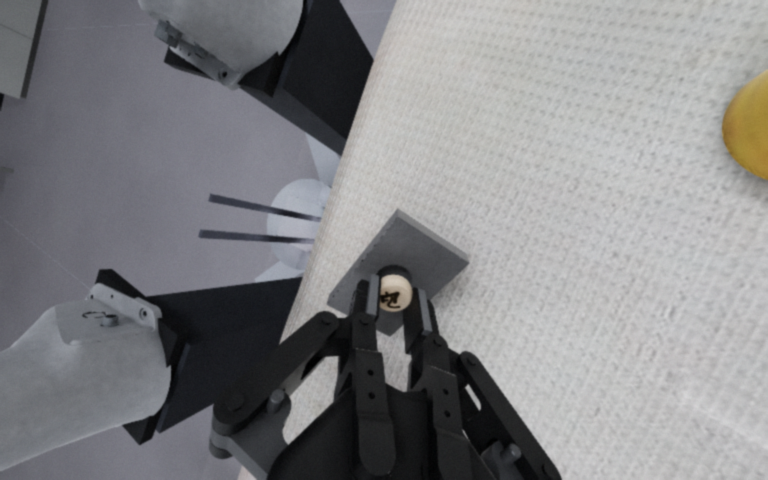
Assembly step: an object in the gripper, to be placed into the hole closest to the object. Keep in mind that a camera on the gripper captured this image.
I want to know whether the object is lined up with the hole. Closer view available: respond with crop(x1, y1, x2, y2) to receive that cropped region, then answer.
crop(340, 230, 440, 330)
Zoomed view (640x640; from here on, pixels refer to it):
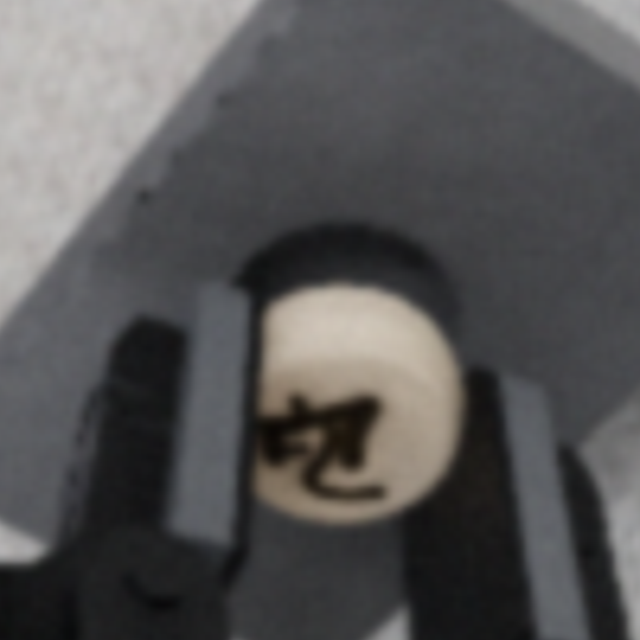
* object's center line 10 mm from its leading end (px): (340,434)
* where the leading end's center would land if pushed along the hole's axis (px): (340,300)
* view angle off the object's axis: 40°

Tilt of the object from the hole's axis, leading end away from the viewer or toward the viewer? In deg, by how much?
away, 1°

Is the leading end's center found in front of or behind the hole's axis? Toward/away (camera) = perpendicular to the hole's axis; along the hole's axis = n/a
in front

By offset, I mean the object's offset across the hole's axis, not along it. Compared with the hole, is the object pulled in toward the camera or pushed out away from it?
Pulled in
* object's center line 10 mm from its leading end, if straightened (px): (337,435)
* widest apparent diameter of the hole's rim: 234 px
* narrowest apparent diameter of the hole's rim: 182 px
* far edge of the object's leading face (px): (337,454)
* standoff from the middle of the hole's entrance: 11.5 mm
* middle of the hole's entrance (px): (344,319)
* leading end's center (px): (339,369)
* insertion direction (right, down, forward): [0.04, -0.52, 0.86]
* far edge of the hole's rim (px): (342,407)
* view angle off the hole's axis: 39°
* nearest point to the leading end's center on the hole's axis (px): (342,388)
